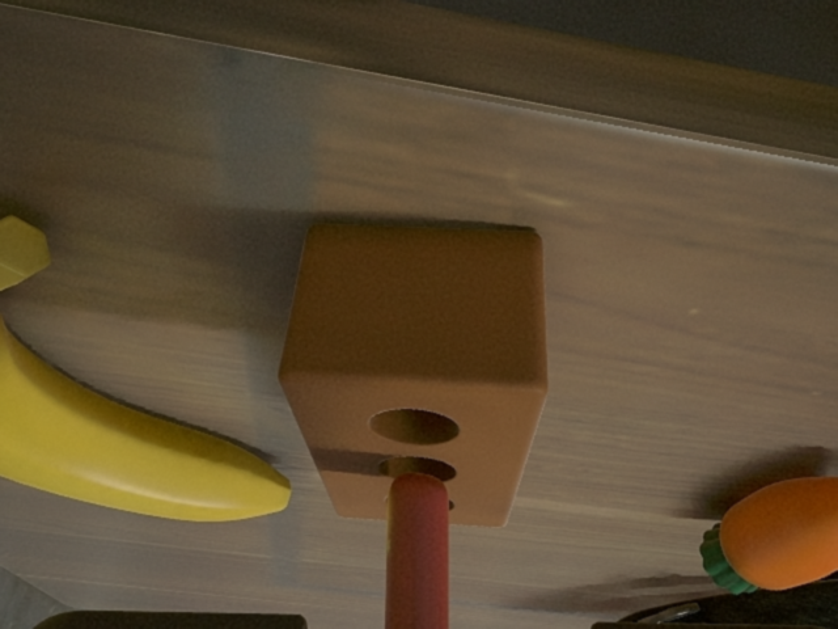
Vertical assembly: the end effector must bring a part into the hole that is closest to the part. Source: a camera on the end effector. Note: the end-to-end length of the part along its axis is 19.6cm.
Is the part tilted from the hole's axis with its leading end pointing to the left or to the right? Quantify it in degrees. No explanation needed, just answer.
Right, 1 degree
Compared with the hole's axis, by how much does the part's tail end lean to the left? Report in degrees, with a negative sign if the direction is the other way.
1
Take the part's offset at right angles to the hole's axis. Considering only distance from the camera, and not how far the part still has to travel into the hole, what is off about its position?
It is too close to the camera
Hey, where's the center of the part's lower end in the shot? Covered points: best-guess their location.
(418, 476)
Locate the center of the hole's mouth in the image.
(416, 470)
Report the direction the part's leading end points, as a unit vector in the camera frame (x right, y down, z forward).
[0.09, -0.80, 0.59]
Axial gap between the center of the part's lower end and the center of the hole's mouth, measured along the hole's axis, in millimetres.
2 mm
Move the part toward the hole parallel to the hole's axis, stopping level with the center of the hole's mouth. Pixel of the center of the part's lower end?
(418, 468)
